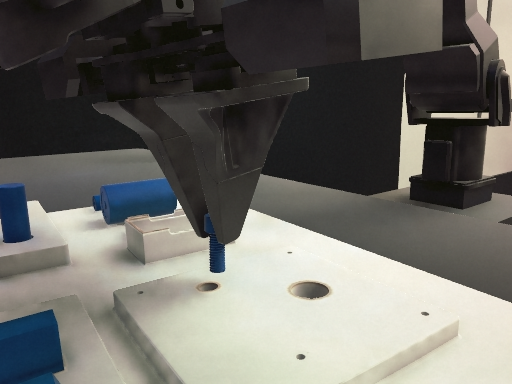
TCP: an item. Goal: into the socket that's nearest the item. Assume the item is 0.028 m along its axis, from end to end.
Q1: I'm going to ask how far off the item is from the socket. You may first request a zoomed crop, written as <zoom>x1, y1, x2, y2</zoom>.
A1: <zoom>170, 200, 270, 300</zoom>
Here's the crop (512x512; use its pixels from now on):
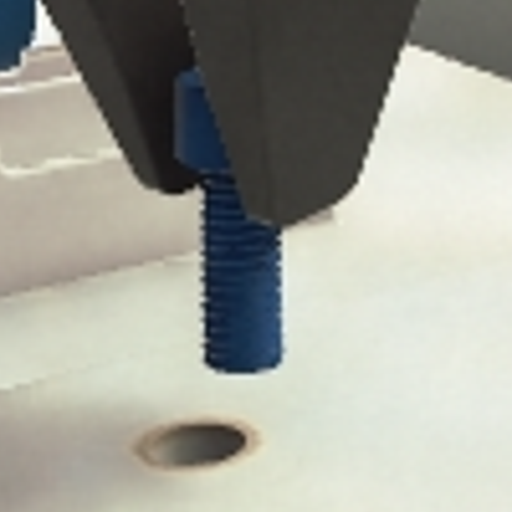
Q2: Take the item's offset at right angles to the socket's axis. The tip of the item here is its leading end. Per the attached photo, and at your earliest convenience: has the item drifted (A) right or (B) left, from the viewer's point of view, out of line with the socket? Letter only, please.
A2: A
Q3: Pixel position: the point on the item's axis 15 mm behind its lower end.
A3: (243, 210)
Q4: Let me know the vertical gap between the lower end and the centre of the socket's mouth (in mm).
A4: 7.5 mm
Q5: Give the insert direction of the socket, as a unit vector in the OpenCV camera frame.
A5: [0.02, 0.98, 0.21]
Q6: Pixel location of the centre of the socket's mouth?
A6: (197, 443)
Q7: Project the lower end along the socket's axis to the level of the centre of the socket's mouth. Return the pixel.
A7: (246, 435)
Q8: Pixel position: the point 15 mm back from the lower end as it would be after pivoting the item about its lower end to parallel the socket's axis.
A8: (237, 212)
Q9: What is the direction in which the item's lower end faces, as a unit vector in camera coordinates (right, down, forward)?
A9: [-0.01, 0.99, 0.17]
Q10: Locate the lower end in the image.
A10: (243, 362)
